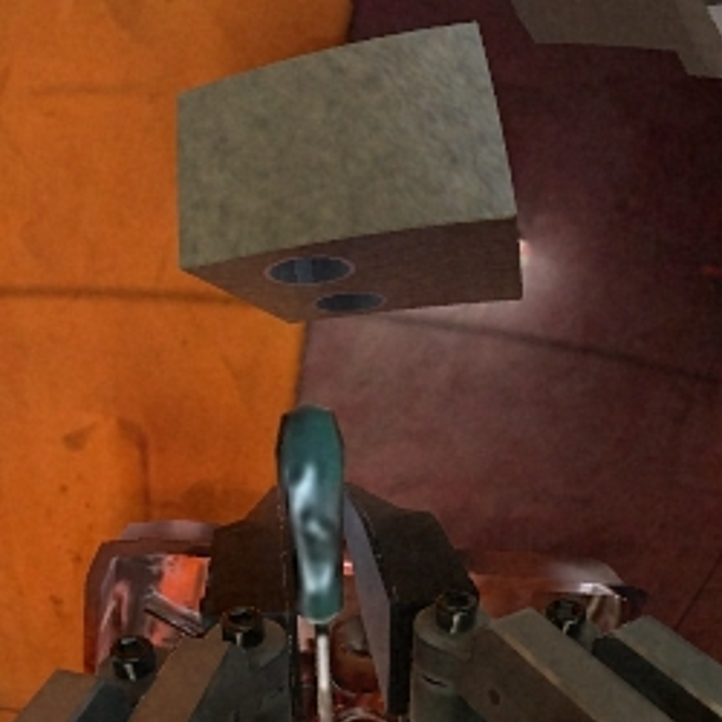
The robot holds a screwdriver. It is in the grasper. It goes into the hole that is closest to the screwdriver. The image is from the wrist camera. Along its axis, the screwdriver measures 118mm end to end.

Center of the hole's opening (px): (309, 271)
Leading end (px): (307, 400)
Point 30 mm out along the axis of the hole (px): (318, 410)
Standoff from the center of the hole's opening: 27.5 mm
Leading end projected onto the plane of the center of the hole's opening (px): (299, 277)
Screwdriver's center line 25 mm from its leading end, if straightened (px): (313, 518)

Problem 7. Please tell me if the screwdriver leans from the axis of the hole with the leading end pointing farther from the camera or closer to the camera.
Closer

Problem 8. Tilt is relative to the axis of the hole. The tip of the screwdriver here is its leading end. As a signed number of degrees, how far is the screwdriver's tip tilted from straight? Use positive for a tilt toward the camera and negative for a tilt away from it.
+5°
